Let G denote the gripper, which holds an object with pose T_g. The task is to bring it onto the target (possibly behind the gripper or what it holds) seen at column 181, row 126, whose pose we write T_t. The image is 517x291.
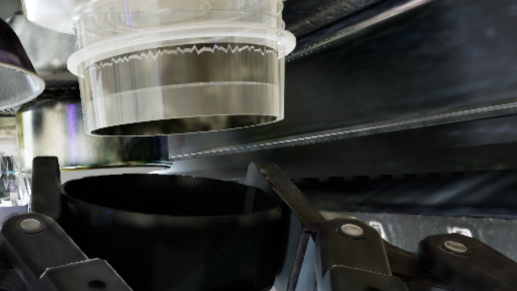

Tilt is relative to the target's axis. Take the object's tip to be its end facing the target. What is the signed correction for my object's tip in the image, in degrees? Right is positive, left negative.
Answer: -7°

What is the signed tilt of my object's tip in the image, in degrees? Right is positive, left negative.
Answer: 7°

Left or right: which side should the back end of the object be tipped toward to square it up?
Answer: Right

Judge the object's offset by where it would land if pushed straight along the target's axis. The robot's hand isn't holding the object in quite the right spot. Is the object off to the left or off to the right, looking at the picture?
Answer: It's off to the left.

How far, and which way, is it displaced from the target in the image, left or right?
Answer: 5 mm left

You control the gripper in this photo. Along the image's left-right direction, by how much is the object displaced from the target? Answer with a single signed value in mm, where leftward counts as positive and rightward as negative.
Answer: +5 mm

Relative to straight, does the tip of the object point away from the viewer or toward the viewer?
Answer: toward
